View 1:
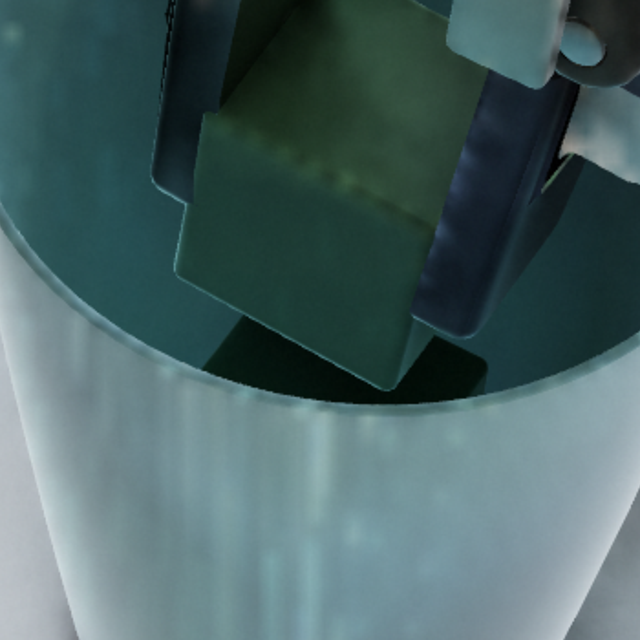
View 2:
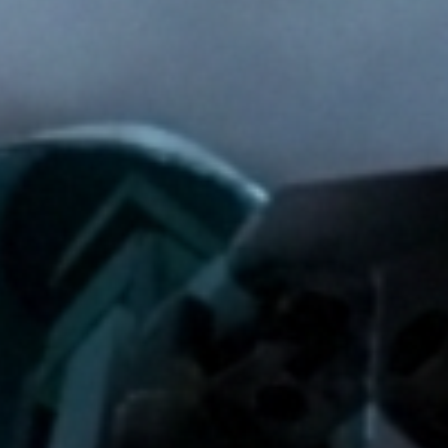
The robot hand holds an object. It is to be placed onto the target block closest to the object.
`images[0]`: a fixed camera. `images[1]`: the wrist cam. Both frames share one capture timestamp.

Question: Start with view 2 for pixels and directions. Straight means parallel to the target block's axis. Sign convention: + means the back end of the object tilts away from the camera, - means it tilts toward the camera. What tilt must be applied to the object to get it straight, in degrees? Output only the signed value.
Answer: -5
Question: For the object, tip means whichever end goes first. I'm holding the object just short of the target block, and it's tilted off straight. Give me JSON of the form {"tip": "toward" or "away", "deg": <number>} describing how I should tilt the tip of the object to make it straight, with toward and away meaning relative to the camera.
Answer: {"tip": "away", "deg": 5}
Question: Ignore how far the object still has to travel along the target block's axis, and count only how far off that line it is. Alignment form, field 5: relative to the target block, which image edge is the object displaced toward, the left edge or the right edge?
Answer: Right edge
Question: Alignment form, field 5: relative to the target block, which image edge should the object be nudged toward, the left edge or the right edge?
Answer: Left edge
